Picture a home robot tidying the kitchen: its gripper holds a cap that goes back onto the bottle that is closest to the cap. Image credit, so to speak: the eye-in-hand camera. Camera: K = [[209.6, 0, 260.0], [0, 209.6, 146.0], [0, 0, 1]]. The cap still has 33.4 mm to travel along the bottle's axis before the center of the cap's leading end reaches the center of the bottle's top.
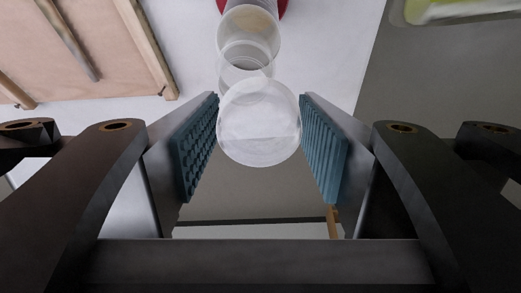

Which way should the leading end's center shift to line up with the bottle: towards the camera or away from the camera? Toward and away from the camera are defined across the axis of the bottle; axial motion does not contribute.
away
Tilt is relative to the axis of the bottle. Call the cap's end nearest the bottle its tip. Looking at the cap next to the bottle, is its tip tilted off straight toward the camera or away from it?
Its tip is tilted off away from the camera.
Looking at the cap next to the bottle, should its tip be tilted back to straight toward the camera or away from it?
Its tip should be tilted back toward the camera.
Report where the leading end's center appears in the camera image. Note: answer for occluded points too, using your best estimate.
[259, 115]
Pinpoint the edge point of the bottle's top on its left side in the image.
[217, 81]
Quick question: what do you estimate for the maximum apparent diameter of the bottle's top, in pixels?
52
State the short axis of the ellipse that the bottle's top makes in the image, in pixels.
44
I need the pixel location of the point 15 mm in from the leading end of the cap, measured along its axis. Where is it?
[259, 130]
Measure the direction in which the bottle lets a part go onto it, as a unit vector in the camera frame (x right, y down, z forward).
[0.01, -0.77, 0.64]
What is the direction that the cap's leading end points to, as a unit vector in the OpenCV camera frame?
[0.01, -0.59, 0.80]
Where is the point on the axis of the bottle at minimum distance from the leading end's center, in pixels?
[240, 119]
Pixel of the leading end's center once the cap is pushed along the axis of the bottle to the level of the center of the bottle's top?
[260, 80]
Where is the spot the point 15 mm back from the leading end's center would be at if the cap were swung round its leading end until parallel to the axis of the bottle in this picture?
[259, 136]
